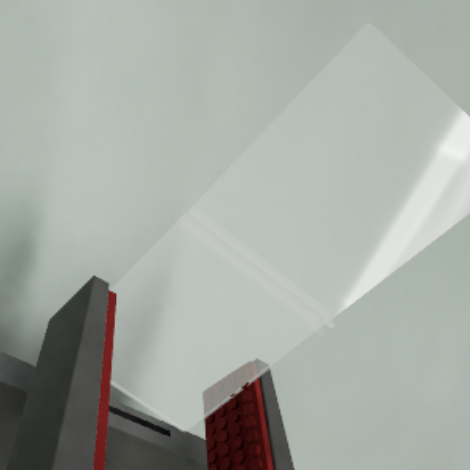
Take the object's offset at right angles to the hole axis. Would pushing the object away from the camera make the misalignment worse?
Yes
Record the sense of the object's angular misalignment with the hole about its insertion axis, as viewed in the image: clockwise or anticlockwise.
clockwise
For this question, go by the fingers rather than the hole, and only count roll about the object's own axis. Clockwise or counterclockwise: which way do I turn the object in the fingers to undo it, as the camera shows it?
counterclockwise
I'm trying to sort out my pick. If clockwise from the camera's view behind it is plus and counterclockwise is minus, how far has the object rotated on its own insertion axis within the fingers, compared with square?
12°
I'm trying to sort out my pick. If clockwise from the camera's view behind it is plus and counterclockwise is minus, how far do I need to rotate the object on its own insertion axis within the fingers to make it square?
-12°
